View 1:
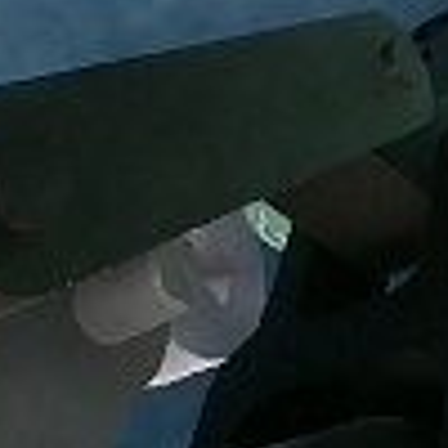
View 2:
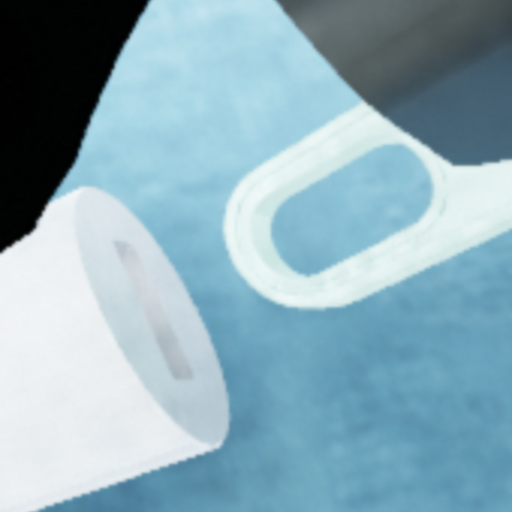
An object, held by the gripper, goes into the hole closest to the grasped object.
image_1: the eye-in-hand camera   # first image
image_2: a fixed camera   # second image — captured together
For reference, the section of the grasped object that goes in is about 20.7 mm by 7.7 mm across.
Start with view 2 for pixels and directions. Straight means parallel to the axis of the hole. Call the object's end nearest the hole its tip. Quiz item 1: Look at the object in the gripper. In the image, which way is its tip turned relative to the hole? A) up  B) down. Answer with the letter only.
B
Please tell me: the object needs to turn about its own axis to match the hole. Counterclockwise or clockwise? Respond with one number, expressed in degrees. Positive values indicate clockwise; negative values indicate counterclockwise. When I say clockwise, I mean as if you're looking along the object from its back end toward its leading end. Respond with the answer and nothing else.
0
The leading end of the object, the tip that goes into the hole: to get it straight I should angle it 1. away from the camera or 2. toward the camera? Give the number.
2
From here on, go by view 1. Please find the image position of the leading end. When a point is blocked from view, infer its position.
(259, 216)
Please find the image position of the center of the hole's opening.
(196, 243)
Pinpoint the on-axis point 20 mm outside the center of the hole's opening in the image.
(284, 207)
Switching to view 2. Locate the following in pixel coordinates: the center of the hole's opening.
(153, 308)
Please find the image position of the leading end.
(244, 265)
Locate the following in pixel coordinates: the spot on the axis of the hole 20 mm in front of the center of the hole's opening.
(279, 253)
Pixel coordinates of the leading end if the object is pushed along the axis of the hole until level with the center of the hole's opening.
(151, 306)
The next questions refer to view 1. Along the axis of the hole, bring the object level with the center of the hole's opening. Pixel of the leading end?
(195, 243)
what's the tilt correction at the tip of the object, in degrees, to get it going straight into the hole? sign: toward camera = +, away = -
+10°
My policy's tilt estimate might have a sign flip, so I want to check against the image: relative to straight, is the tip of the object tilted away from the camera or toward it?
The tip is tilted away from the camera.
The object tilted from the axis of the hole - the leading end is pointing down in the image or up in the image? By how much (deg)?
2° up
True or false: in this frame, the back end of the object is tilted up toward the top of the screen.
False
